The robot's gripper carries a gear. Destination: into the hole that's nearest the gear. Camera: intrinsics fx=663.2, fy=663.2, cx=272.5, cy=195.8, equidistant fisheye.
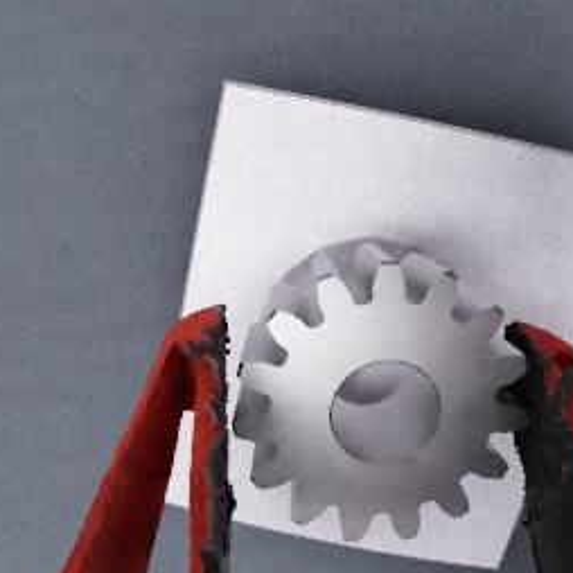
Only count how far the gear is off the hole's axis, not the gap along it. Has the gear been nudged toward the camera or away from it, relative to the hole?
Toward it

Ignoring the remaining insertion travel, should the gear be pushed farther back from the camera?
Yes.

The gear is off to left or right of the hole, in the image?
Left

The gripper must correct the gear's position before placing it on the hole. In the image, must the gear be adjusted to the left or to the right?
To the right

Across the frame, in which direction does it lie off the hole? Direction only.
left

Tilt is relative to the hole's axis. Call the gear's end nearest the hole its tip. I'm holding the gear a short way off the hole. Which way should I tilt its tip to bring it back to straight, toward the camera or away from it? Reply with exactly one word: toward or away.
toward

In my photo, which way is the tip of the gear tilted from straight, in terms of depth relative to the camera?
Away from the camera

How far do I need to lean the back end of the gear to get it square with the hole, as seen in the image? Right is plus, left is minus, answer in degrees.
-6°

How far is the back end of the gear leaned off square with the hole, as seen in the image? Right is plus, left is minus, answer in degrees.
6°
